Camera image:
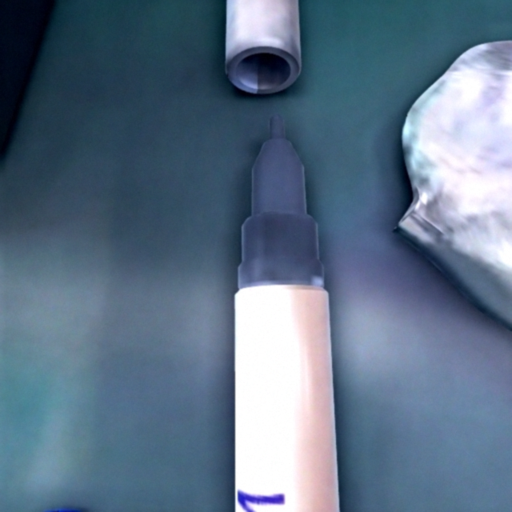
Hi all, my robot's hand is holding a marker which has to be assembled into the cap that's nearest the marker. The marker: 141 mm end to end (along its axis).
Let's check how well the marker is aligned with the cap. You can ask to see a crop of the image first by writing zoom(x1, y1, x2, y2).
zoom(90, 0, 390, 300)
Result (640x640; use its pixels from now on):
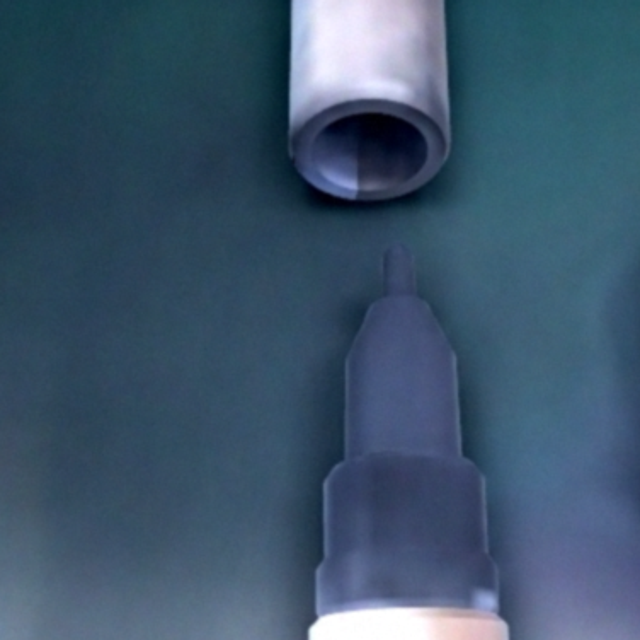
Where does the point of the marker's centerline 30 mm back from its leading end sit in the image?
(406, 570)
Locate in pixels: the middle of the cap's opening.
(369, 154)
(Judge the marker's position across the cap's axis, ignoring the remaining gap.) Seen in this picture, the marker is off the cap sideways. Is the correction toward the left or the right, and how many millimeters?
Toward the left, 2 mm
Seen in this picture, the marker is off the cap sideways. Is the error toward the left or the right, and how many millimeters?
Toward the right, 2 mm
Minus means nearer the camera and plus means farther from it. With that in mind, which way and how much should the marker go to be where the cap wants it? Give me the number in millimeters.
+2 mm
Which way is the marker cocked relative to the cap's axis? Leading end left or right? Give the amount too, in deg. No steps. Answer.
0°
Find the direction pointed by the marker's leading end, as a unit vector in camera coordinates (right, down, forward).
[-0.01, -0.98, 0.20]
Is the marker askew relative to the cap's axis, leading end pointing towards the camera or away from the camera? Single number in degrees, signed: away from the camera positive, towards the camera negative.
+1
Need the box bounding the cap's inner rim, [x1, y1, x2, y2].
[310, 112, 428, 190]
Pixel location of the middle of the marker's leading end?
(397, 242)
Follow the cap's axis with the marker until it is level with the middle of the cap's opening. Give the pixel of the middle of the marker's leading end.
(395, 137)
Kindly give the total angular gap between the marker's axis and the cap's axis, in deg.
1°
